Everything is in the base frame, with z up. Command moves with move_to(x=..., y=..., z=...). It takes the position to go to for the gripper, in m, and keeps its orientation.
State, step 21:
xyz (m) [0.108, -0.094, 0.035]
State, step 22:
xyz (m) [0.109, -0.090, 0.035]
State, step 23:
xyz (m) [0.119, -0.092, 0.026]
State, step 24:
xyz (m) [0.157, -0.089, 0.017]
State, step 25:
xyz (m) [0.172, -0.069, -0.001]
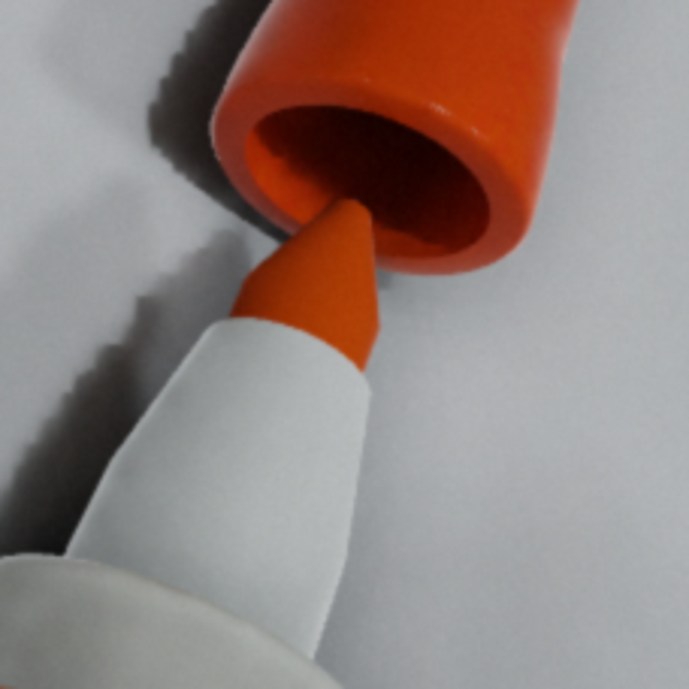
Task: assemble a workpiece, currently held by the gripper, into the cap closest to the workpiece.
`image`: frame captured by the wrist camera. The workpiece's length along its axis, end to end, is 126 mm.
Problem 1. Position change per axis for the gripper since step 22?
[0.063, 0.021, -0.036]

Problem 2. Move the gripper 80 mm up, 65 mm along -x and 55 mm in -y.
move_to(x=0.107, y=-0.124, z=0.079)
